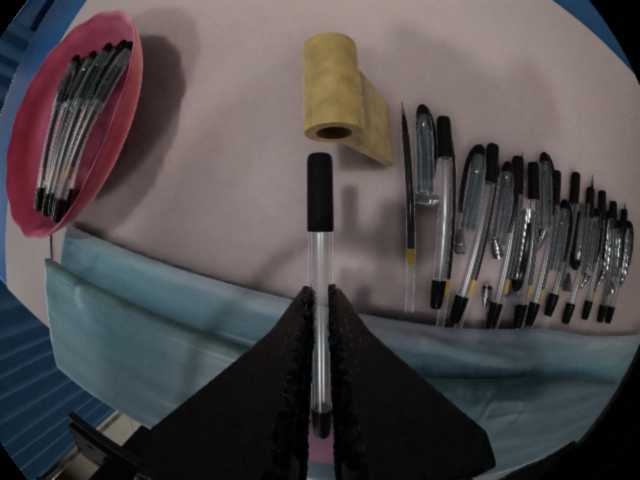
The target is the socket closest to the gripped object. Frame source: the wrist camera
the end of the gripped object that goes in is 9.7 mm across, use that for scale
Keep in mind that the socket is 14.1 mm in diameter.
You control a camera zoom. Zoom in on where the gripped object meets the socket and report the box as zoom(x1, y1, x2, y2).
zoom(240, 70, 420, 250)
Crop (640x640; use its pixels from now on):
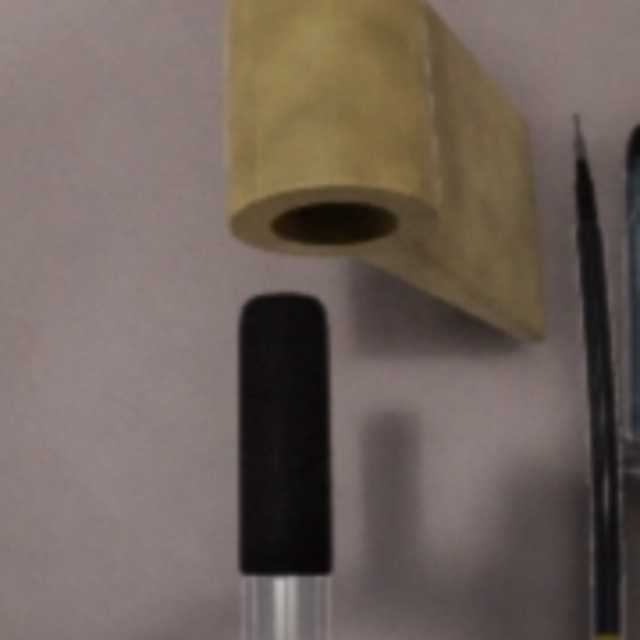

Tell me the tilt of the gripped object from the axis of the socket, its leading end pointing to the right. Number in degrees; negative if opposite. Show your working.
Leading end at (283, 302)
30 mm back along its center line: (285, 589)
If it were straight, that would be at (292, 589)
The difference has a component of 6.3 px to the left
At about 9.76 px/mm, that's 6.3 / 9.76 = 0.6 mm
Its back end leans asin(0.6 / 30) = 1° that way, so its leading end points to the right
Answer: 1

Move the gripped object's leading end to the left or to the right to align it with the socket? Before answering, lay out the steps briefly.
Leading end at (283, 302), socket at (334, 225)
Gap along the axis ≈ 9.5 mm
Pushed straight in, it lands at (280, 218)
Its miss has a component of 53.7 px to the left
Scale that way ≈ 9.3 px/mm
Offset = 53.7 / 9.3 = 5.8 mm
Answer: right

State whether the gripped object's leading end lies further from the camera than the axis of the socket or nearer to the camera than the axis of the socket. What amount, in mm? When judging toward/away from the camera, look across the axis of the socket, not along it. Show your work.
Leading end at (283, 302), socket at (334, 225)
Gap along the axis ≈ 9.5 mm
Pushed straight in, it lands at (280, 218)
Its miss has a component of 8.8 px nearer to the camera
Scale that way ≈ 3.16 px/mm
Offset = 8.8 / 3.16 = 2.8 mm
Answer: 2.8 mm nearer
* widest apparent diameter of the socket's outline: 129 px
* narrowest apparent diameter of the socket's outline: 43 px
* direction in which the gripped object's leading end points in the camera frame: [-0.01, -1.00, -0.06]
